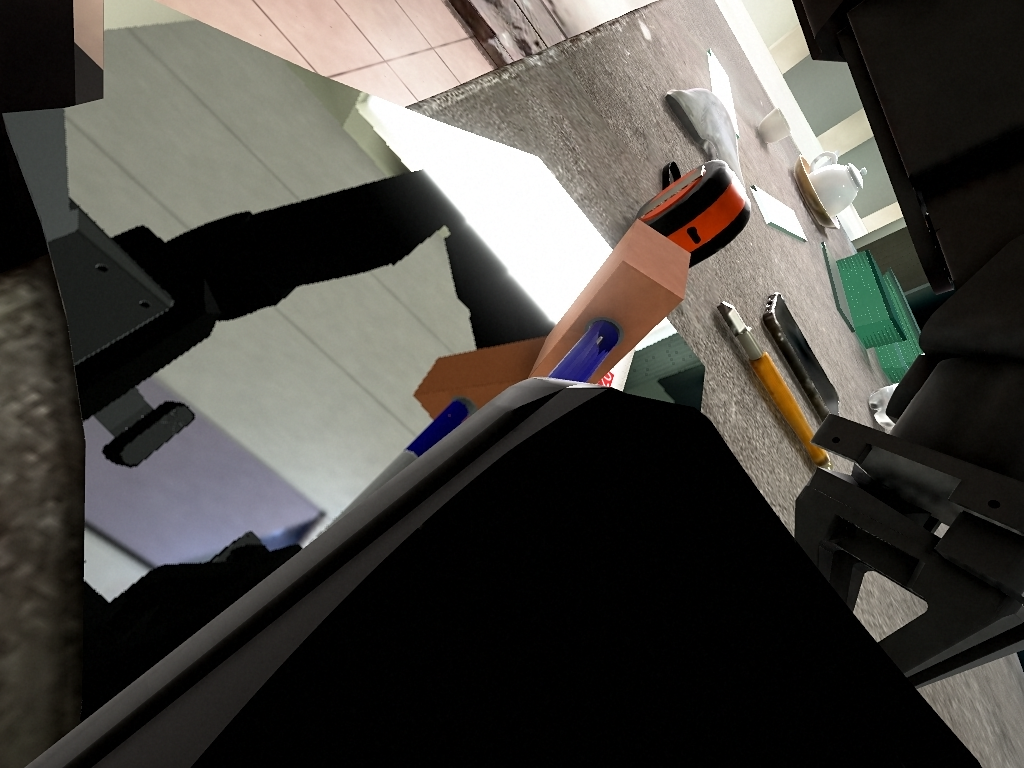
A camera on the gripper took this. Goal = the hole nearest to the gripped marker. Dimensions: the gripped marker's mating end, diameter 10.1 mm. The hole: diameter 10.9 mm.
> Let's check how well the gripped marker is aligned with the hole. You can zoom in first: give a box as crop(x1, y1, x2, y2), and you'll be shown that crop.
crop(530, 280, 650, 400)
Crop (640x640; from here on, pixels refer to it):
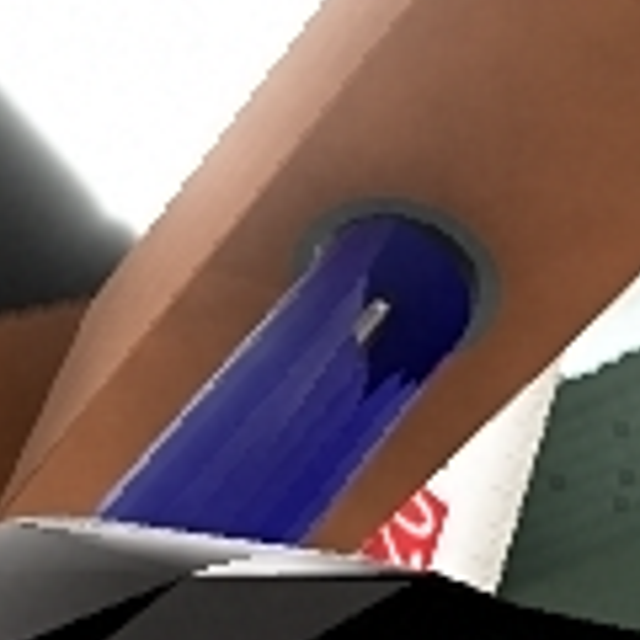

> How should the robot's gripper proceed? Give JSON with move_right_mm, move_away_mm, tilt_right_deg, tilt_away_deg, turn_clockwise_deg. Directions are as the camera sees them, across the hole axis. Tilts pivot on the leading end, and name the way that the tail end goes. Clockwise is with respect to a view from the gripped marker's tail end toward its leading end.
{"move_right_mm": -0.3, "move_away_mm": 1.7, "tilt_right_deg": 13, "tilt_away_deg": 4, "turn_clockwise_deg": 0}

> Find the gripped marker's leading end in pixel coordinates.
[397, 290]

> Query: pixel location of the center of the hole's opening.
[394, 283]

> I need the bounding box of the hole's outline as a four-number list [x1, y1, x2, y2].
[311, 214, 480, 349]

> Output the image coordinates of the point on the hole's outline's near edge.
[416, 217]

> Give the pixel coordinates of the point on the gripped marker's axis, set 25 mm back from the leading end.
[223, 501]

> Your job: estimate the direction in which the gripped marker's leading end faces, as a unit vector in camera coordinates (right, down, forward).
[0.53, -0.55, 0.65]

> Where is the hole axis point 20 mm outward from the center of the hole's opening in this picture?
[326, 490]

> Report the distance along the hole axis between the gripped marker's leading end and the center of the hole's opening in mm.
3 mm

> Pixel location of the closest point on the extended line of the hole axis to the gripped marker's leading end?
[386, 308]

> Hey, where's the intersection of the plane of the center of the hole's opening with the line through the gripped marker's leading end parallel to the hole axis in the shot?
[405, 265]
